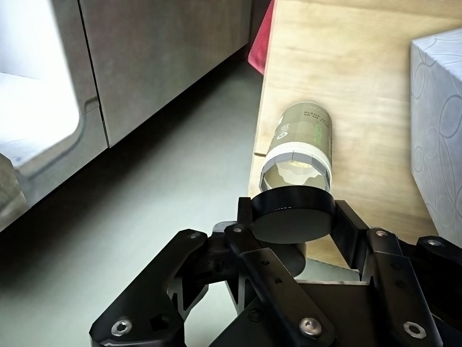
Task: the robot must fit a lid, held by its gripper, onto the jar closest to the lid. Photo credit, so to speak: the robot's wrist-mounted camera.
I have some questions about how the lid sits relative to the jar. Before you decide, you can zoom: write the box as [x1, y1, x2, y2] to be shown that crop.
[220, 130, 370, 280]
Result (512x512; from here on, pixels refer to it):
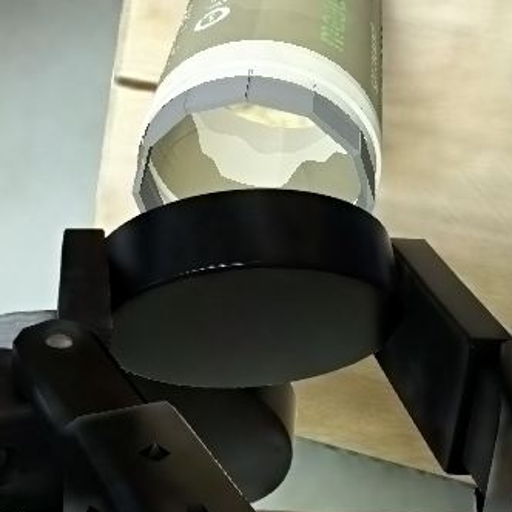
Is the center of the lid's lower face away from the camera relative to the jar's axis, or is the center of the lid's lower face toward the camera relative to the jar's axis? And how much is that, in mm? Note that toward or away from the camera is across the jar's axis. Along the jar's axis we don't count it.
Away, 1 mm
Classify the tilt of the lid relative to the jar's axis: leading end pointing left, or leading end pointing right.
Left
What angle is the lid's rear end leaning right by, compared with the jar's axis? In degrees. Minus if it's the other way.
15.0
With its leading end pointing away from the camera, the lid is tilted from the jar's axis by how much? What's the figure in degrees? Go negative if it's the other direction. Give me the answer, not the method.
-21.5
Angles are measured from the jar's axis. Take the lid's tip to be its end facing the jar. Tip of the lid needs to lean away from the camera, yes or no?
Yes
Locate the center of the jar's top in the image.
(248, 198)
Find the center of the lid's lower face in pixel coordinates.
(237, 264)
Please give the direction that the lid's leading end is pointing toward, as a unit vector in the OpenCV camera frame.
[0.01, -0.82, 0.57]
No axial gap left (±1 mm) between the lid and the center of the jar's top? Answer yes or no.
No
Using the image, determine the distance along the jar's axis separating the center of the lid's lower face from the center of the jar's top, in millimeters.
19 mm
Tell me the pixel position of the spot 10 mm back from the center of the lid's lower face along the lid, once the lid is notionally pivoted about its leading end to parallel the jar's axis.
(230, 303)
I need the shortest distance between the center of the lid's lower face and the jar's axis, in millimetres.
1 mm
